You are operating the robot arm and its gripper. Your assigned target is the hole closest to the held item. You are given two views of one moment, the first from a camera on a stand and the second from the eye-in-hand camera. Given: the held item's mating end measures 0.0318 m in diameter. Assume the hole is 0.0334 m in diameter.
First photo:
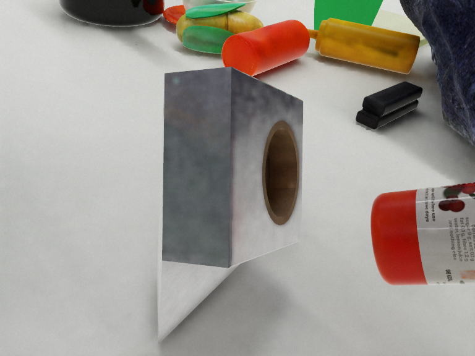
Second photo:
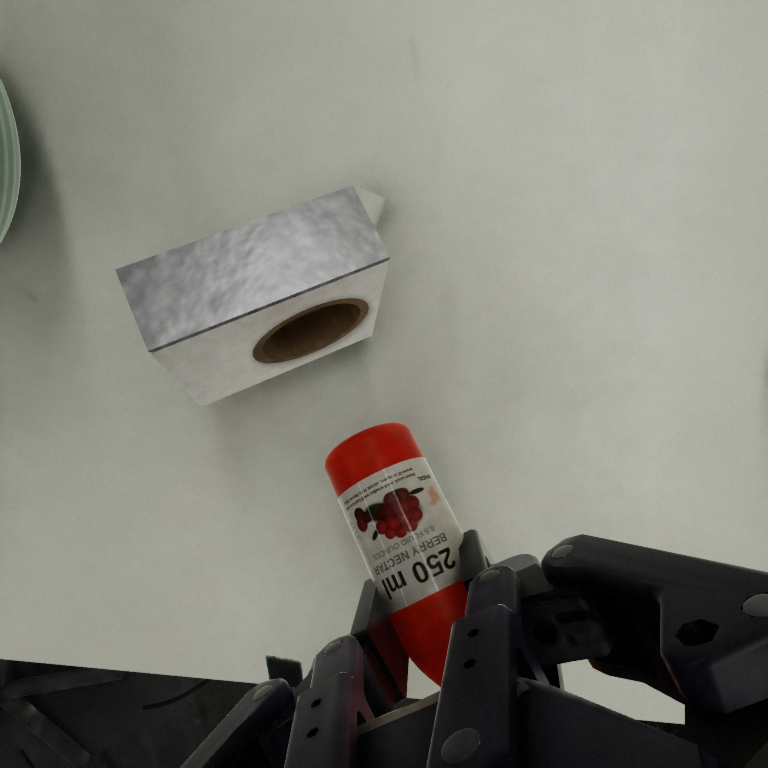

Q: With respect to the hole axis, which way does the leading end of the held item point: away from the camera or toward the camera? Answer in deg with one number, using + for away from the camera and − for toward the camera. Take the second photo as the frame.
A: 9
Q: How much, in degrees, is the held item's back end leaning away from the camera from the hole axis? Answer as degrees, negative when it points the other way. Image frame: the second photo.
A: -9
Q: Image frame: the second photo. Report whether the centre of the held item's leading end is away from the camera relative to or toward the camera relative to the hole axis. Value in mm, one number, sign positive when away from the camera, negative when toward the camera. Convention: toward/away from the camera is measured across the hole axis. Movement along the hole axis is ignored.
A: 23.0
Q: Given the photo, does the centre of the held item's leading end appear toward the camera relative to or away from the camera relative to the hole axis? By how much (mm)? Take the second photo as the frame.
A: 23.0 mm away
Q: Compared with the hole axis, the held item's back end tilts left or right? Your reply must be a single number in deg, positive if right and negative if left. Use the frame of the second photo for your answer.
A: 0
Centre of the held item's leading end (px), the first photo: (379, 239)
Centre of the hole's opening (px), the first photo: (282, 172)
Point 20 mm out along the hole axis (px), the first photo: (335, 173)
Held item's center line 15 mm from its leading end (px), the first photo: (424, 236)
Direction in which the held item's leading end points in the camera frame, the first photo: [-0.88, 0.13, 0.46]
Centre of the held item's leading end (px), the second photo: (364, 441)
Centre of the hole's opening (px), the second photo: (312, 332)
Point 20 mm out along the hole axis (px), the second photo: (338, 388)
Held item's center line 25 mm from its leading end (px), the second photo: (395, 508)
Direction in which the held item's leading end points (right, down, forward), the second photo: [-0.42, -0.84, 0.34]
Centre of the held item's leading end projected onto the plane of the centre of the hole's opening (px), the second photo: (321, 351)
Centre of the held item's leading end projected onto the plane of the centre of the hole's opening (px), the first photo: (284, 232)
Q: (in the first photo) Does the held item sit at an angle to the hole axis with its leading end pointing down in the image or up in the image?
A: Down
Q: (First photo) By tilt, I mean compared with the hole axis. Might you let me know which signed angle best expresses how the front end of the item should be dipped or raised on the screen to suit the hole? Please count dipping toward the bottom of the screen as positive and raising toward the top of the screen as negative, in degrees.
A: -8°
